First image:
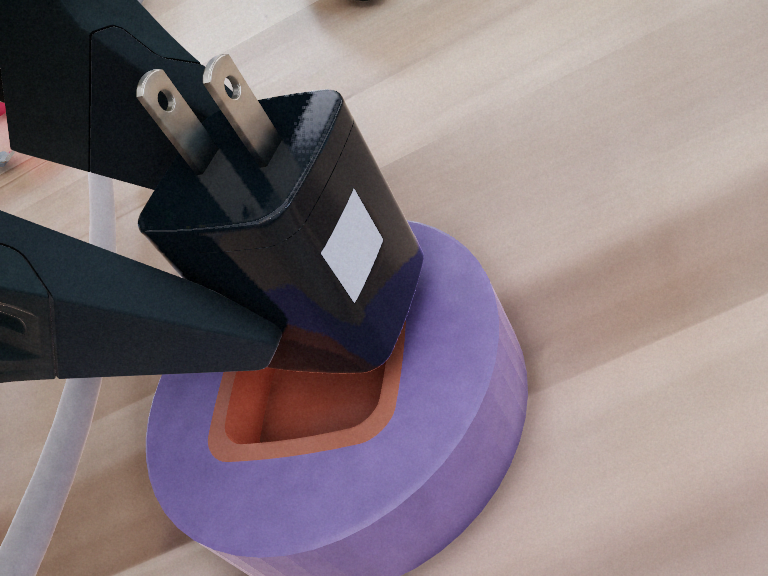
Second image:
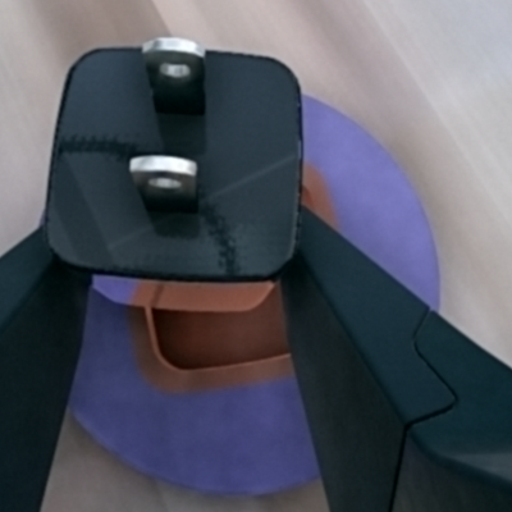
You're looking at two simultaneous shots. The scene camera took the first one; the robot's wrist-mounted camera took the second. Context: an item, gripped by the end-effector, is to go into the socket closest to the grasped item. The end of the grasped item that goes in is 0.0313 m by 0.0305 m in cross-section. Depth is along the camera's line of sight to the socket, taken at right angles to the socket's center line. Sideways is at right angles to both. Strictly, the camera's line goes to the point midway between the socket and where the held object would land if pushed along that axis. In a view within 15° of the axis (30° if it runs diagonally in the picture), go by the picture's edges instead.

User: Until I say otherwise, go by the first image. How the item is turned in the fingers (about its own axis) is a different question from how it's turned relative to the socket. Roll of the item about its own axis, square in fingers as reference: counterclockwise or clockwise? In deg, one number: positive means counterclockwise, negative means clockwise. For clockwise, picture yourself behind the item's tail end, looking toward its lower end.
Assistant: -6
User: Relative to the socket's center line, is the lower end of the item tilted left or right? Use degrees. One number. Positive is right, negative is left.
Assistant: -1
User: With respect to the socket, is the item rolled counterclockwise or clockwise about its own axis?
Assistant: clockwise
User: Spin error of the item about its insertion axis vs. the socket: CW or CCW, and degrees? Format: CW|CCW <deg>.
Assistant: CW 13
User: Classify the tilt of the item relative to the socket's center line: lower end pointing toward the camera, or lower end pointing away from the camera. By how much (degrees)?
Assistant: away, 1°
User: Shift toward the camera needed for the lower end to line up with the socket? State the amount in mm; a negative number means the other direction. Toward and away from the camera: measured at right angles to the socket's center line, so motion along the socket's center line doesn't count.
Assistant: 0.6
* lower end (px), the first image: x=341, y=306
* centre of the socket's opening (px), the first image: x=308, y=358
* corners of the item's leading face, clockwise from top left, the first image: x=306, y=248, x=434, y=242, x=387, y=379, x=247, y=370
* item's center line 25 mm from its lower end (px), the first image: x=279, y=216
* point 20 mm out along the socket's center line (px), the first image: x=254, y=296
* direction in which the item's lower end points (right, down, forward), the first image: [0.38, 0.63, 0.68]
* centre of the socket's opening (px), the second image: x=234, y=269
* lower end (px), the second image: x=187, y=224
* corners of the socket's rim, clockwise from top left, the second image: x=130, y=196, x=308, y=168, x=346, y=347, x=154, y=380
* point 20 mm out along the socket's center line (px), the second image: x=240, y=252
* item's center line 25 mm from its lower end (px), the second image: x=181, y=186
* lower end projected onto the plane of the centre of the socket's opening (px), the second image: x=188, y=230
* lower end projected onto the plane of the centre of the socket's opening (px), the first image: x=353, y=321
